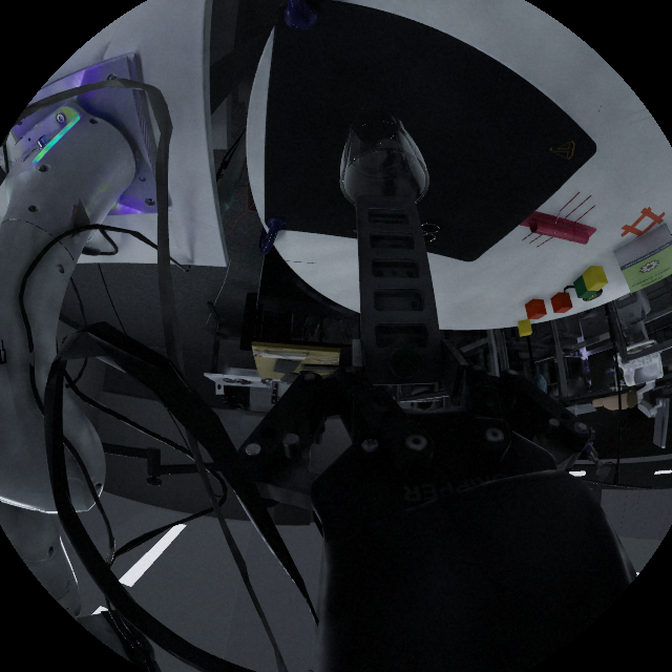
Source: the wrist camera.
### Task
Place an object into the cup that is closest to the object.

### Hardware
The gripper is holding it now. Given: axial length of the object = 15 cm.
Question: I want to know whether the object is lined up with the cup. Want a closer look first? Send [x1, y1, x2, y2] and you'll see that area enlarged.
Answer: [240, 60, 610, 430]
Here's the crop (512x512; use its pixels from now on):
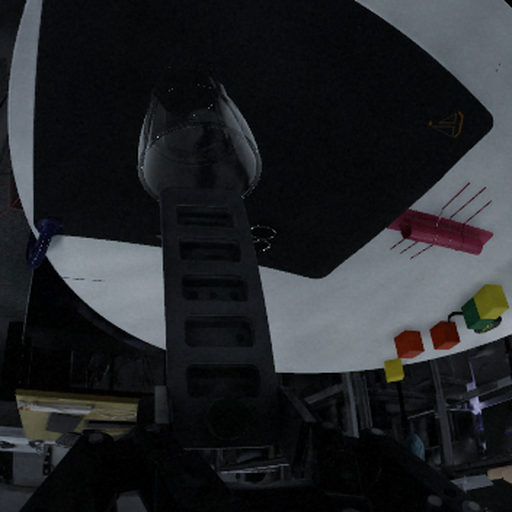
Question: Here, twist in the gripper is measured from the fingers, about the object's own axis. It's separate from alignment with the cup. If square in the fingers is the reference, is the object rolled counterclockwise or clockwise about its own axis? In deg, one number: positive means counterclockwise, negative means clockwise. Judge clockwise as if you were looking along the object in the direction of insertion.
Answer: -3
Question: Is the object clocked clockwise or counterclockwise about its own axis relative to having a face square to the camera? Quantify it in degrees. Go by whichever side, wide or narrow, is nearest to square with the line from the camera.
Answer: 14° clockwise
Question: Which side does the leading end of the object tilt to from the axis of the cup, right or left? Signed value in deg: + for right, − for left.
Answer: 0
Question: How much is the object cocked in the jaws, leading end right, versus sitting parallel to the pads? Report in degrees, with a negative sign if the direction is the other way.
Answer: -1
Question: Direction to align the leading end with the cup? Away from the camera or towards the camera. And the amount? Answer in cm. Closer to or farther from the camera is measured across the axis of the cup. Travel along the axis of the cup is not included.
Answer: 0.03 cm towards
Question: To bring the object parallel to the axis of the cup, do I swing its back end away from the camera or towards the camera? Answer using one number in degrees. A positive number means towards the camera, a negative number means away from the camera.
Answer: -1
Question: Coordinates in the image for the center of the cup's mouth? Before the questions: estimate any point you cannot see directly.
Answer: (200, 171)
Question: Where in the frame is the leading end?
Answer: (200, 190)
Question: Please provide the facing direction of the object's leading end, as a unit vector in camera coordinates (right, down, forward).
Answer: [0.01, -0.95, 0.31]
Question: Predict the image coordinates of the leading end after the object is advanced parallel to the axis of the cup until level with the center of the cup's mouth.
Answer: (197, 172)
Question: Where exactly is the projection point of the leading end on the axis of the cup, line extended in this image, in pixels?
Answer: (202, 189)
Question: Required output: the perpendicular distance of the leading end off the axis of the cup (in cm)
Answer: 0.15
